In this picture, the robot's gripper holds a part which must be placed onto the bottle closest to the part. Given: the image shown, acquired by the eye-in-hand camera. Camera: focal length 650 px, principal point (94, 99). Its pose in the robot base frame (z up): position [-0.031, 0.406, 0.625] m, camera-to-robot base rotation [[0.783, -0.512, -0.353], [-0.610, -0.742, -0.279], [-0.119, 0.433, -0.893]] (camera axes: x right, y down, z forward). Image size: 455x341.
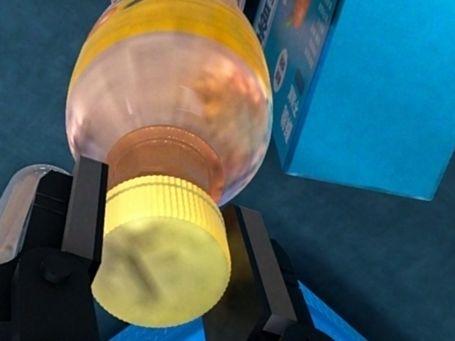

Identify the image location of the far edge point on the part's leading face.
(152, 288)

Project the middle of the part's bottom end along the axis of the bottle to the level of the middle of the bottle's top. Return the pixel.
(157, 195)

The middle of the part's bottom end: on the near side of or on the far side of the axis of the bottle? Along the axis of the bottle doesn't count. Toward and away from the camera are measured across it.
near side

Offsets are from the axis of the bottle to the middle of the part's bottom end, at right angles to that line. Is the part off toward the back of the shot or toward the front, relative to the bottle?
Toward the front

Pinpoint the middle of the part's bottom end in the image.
(155, 233)

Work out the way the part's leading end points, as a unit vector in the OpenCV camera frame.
[0.03, -0.41, 0.91]

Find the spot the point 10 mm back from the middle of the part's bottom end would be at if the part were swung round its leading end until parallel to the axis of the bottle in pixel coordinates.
(153, 263)

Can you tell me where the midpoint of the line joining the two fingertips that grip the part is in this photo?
(154, 231)

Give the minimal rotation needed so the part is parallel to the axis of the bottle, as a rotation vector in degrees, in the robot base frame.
[-2, -5, 0]

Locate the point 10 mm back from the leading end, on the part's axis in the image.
(157, 262)

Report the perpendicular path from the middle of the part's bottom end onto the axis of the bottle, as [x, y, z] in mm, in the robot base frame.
[-1.5, -3.3, 0.0]

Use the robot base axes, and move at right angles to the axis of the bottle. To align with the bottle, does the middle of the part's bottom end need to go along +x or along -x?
-x

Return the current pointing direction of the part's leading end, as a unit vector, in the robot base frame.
[-0.08, 0.03, -1.00]

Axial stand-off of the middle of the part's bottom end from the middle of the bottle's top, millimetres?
15.1 mm

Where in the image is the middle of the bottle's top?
(160, 207)

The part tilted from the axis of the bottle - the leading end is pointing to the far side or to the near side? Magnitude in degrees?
far side, 1.4°
